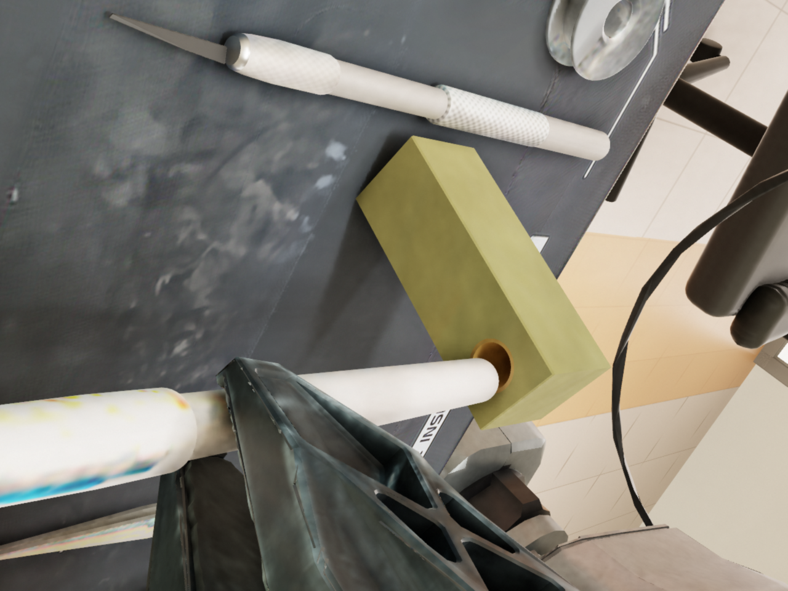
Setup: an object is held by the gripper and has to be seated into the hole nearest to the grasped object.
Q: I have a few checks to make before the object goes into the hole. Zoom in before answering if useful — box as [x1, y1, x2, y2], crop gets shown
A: [310, 260, 510, 460]
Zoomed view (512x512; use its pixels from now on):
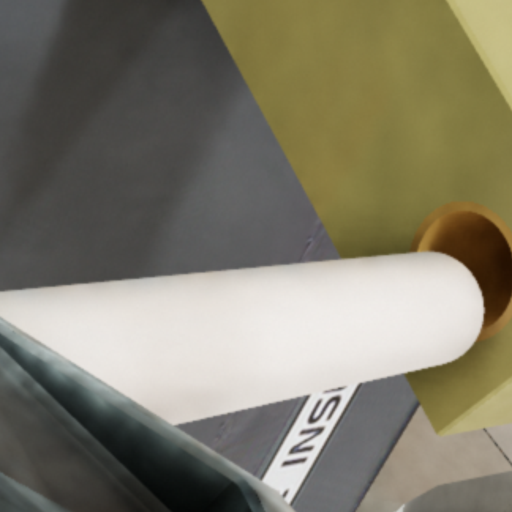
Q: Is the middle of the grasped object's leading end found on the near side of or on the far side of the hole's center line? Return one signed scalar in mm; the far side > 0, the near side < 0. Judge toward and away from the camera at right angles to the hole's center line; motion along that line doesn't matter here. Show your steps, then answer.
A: Leading end at (430, 308), hole at (464, 271)
Gap along the axis ≈ 2.2 mm
Pushed straight in, it lands at (448, 306)
Its miss has a component of 19.5 px to the far side
Scale that way ≈ 10.87 px/mm
Offset = 19.5 / 10.87 = 1.8 mm
Answer: +1.8
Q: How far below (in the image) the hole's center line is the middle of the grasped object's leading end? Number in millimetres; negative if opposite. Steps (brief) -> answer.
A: Leading end at (430, 308), hole at (464, 271)
Gap along the axis ≈ 2.2 mm
Pushed straight in, it lands at (448, 306)
Its miss has a component of 32.6 px toward the bottom of the picture
Scale that way ≈ 13.48 px/mm
Offset = 32.6 / 13.48 = 2.4 mm
Answer: +2.4
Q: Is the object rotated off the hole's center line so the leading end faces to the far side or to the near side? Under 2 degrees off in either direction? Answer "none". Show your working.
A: If it were straight, the object would be seen about 37° from end-on
It's seen about 21° from end-on
Its tail end leans 37 - 21 = 16° to the near side, so its leading end points to the far side
Answer: far side
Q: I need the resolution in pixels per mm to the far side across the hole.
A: 10.9
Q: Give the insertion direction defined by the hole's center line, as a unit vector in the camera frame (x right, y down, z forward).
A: [0.67, 0.00, 0.74]
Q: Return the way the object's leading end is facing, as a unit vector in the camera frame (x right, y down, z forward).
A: [0.43, 0.03, 0.90]
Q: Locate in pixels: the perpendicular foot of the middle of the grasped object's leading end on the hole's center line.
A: (446, 273)
